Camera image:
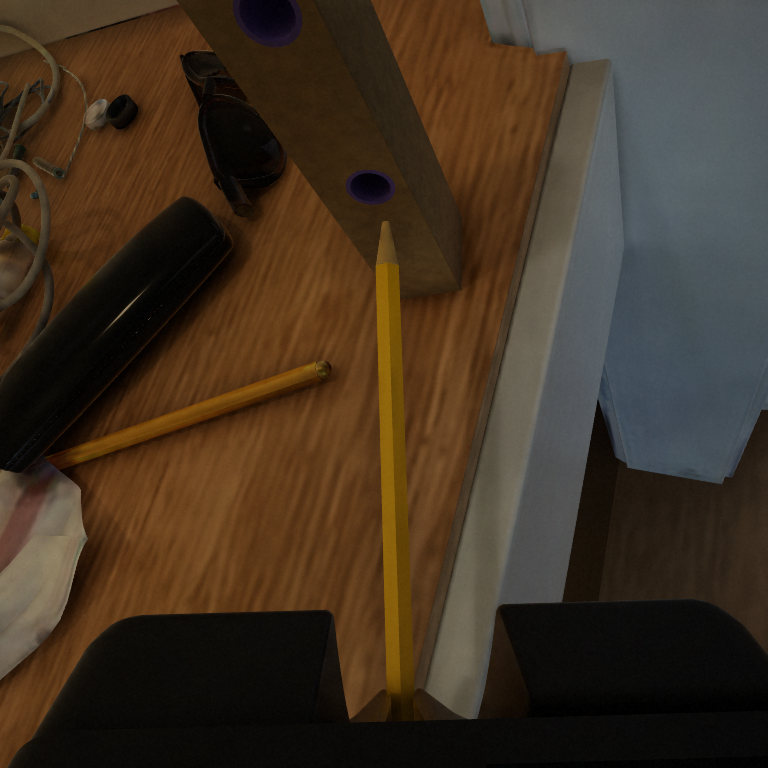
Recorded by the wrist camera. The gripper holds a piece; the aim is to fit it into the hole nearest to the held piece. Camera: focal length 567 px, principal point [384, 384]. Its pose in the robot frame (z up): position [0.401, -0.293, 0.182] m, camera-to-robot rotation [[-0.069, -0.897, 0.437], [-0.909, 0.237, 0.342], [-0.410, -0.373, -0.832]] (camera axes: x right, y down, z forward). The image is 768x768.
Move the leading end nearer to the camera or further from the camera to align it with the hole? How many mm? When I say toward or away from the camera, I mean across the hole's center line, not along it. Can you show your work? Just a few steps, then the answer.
Leading end at [385, 222], hole at [370, 187]
Gap along the axis ≈ 11.5 mm
Pushed straight in, it lands at [388, 191]
Its miss has a component of 2.0 px further from the camera
Scale that way ≈ 2.3 px/mm
Offset = 2.0 / 2.3 = 0.9 mm
So: nearer, 0.9 mm
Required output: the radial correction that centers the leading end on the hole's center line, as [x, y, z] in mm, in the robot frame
[0.6, 4.3, 3.3]
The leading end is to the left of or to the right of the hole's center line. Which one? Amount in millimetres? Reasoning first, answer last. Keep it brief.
Leading end at [385, 222], hole at [370, 187]
Gap along the axis ≈ 11.5 mm
Pushed straight in, it lands at [388, 191]
Its miss has a component of 17.9 px to the right
Scale that way ≈ 3.3 px/mm
Offset = 17.9 / 3.3 = 5.4 mm
So: right, 5.4 mm
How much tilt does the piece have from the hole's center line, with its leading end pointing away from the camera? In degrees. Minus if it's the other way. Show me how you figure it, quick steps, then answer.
If it were straight, the piece would be seen about 52° from end-on
It's seen about 60° from end-on
Its rear end leans 60 - 52 = 8° further from the camera, so its leading end points nearer to the camera
So: -8
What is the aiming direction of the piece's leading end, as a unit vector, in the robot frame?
[0.98, -0.12, 0.18]
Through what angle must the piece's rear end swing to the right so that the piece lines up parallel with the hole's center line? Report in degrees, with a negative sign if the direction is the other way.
-6
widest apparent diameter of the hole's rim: 41 px
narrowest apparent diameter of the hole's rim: 28 px
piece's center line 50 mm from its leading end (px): [390, 386]
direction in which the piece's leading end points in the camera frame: [-0.03, -0.97, 0.24]
